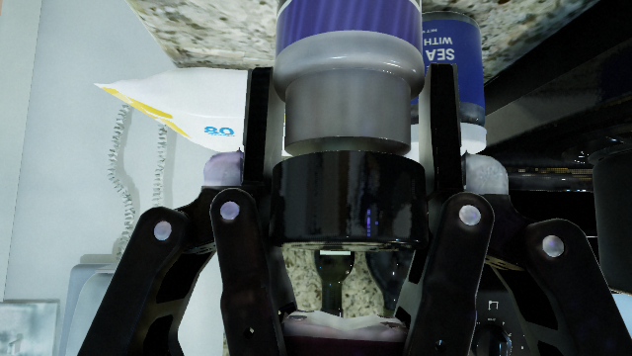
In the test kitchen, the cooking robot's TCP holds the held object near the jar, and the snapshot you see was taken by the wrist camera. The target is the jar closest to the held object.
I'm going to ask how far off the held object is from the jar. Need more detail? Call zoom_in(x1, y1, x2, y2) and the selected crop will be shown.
zoom_in(220, 40, 500, 320)
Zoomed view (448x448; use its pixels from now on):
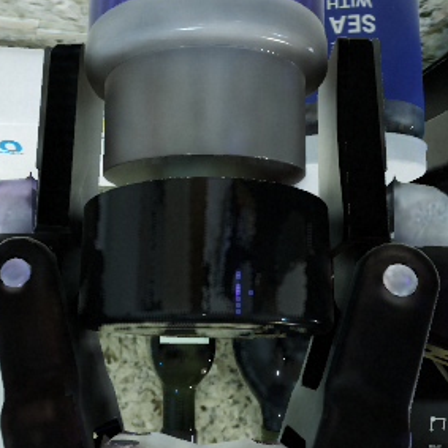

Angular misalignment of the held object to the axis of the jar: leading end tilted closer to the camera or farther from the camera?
Farther

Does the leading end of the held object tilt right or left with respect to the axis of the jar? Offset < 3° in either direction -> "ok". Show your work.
Leading end at (203, 215)
20 mm back along its center line: (203, 323)
If it were straight, that would be at (202, 323)
The difference has a component of 0.5 px right
At about 5.55 px/mm, that's 0.5 / 5.55 = 0.1 mm
Its back end leans asin(0.1 / 20) = 0° that way
=> ok

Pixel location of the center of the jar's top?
(202, 179)

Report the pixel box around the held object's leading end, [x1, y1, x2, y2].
[83, 175, 328, 241]

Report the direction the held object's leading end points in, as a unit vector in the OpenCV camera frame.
[0.02, -0.97, 0.25]

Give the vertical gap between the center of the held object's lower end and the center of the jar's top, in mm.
7.4 mm

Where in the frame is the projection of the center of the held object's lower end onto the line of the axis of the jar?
(202, 217)

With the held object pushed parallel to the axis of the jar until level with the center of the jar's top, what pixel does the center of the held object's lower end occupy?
(203, 177)
